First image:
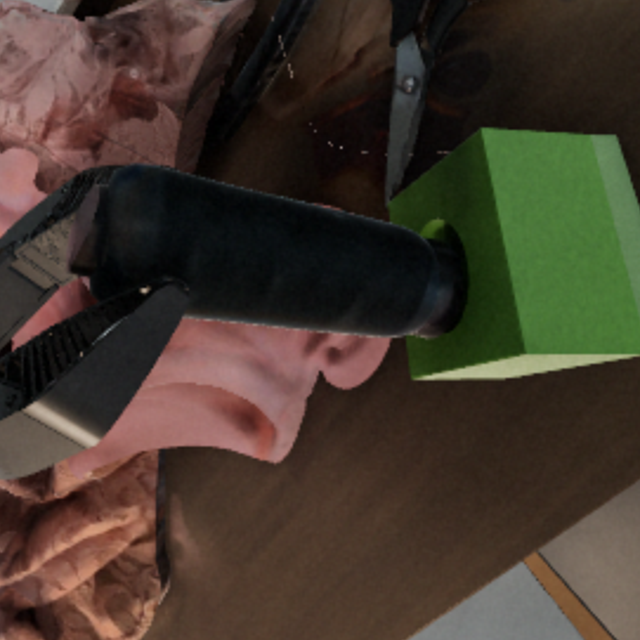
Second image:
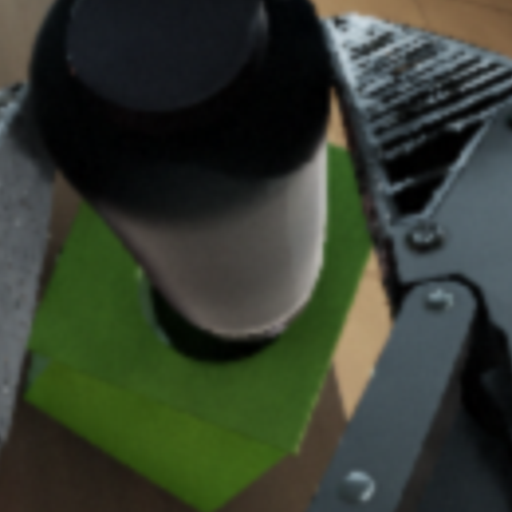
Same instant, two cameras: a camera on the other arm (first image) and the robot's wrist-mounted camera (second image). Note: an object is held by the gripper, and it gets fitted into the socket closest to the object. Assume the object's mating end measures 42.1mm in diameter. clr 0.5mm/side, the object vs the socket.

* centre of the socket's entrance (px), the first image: [438, 275]
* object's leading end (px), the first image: [433, 287]
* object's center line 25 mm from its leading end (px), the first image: [374, 277]
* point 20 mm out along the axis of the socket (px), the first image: [389, 274]
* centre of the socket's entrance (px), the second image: [219, 279]
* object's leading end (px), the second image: [243, 271]
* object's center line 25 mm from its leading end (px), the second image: [234, 242]
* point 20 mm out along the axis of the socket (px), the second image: [213, 271]
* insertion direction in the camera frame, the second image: [0.14, 0.28, 0.95]
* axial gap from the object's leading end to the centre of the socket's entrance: 5.0 mm
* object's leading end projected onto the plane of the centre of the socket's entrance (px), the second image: [244, 273]
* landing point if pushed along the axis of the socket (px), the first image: [445, 288]

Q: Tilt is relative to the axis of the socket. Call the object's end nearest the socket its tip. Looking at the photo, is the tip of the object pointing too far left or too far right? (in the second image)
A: It's pointing too far right.

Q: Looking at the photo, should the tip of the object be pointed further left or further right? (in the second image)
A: It should be pointed further left.

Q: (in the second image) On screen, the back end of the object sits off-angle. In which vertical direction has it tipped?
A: Up

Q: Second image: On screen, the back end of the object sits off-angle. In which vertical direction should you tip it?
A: Down
